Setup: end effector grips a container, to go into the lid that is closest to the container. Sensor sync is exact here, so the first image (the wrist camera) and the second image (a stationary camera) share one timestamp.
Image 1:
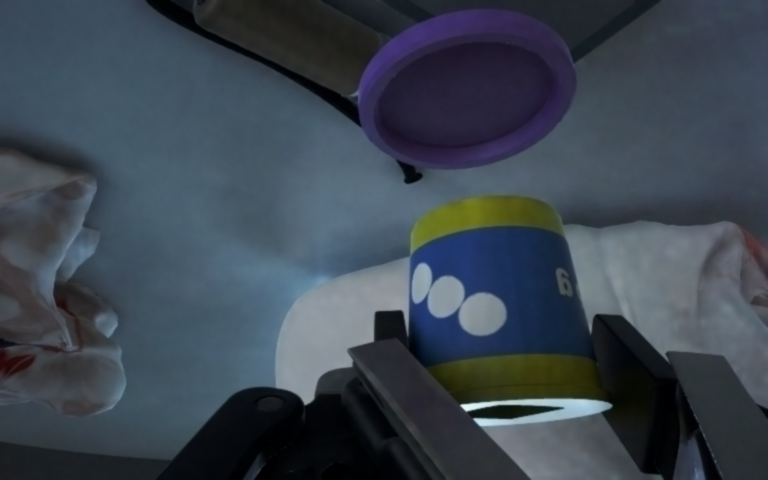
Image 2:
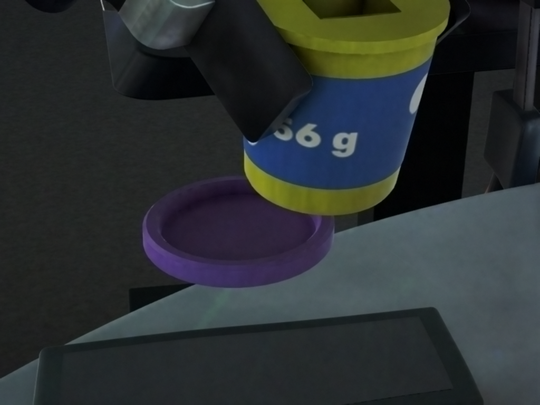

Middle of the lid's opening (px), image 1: (466, 109)
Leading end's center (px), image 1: (484, 226)
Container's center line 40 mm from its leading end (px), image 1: (501, 383)
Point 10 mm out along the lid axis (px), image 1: (471, 143)
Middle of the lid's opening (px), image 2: (237, 217)
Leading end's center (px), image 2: (320, 174)
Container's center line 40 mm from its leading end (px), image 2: (334, 23)
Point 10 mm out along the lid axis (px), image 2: (236, 183)
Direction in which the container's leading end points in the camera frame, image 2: [-0.06, 0.84, 0.54]
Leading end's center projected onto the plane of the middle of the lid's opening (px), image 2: (319, 239)
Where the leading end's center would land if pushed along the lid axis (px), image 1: (475, 166)
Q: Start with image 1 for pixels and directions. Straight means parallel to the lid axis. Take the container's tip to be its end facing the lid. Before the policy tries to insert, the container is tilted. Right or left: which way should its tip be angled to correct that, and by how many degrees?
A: Left, 2 degrees
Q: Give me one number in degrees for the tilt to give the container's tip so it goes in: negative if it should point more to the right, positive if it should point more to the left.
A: +2°
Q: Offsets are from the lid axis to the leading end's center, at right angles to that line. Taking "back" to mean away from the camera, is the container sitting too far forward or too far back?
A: too far back
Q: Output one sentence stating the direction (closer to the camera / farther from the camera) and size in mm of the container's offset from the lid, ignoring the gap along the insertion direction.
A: The container is 25 mm farther from the camera.
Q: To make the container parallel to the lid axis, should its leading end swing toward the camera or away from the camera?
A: Away
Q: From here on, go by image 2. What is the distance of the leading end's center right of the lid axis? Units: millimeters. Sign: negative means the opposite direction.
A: 21
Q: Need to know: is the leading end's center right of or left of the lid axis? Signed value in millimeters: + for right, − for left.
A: 21
